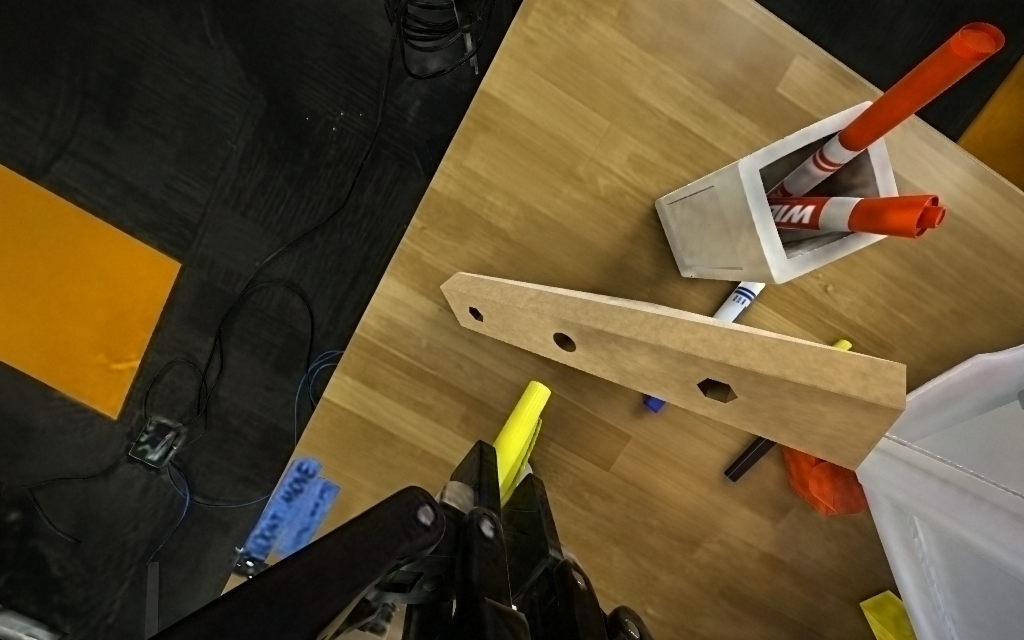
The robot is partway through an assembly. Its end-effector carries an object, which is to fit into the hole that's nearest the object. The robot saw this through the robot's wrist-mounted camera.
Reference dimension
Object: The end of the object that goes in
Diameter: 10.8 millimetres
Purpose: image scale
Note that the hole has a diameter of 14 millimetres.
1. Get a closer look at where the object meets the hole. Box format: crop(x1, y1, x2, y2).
crop(480, 270, 670, 460)
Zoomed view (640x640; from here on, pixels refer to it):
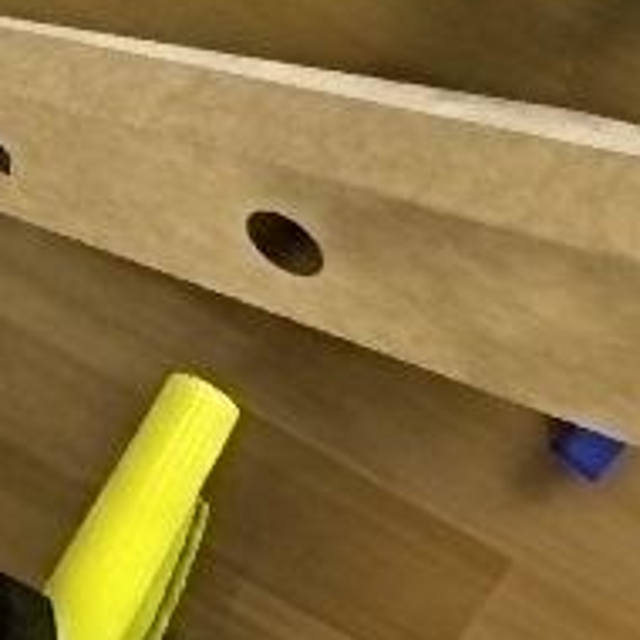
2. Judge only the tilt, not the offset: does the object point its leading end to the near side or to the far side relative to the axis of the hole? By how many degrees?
Near side, 6°
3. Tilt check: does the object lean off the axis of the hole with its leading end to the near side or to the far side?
Near side
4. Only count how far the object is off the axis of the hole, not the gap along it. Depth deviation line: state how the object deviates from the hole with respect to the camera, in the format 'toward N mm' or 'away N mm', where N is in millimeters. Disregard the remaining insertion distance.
toward 7 mm
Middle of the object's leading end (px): [205, 394]
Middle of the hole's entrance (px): [284, 244]
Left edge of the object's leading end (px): [171, 374]
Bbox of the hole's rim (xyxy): [246, 210, 323, 276]
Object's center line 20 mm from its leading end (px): [133, 525]
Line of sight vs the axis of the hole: 59°
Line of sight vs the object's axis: 73°
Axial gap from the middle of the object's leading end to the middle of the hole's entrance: 31 mm
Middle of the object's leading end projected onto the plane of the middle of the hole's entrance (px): [319, 242]
